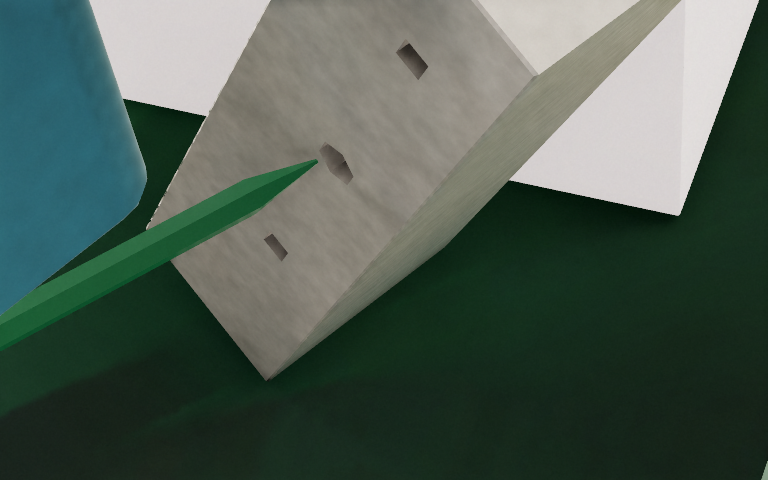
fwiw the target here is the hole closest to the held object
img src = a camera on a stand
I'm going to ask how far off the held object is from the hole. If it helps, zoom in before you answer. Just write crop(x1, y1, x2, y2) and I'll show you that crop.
crop(220, 90, 390, 260)
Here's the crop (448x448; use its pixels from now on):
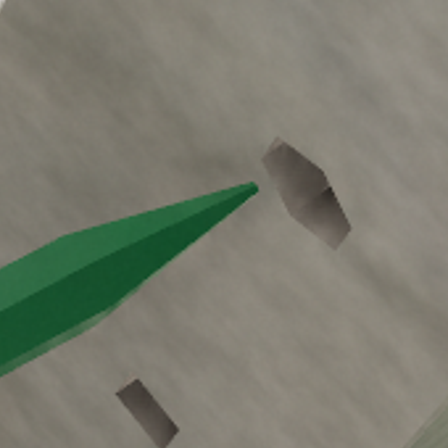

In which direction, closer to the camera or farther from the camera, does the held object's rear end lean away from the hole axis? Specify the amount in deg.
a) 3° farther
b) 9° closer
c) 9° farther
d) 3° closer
b

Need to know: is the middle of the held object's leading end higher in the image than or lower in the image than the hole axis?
higher

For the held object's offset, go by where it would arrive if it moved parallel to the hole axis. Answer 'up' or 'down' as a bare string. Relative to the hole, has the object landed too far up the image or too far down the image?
up

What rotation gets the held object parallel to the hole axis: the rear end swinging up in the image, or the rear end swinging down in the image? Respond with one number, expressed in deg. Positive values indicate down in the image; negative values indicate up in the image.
6

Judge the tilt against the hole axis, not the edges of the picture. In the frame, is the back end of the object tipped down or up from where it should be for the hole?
up

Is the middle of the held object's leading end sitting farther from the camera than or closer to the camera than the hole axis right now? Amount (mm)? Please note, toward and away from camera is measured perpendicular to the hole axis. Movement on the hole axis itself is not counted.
2 mm farther

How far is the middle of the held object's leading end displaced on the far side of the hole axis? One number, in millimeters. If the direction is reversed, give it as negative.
2

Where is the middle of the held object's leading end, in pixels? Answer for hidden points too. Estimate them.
(254, 187)

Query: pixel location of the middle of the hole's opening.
(306, 193)

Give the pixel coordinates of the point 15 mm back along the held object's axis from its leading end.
(99, 270)

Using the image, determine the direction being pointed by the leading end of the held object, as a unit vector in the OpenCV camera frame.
[0.73, -0.42, 0.55]

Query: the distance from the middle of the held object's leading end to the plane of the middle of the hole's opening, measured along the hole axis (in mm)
2

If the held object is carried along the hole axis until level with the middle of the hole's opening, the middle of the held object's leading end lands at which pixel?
(275, 172)

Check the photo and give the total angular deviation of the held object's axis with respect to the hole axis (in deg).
11
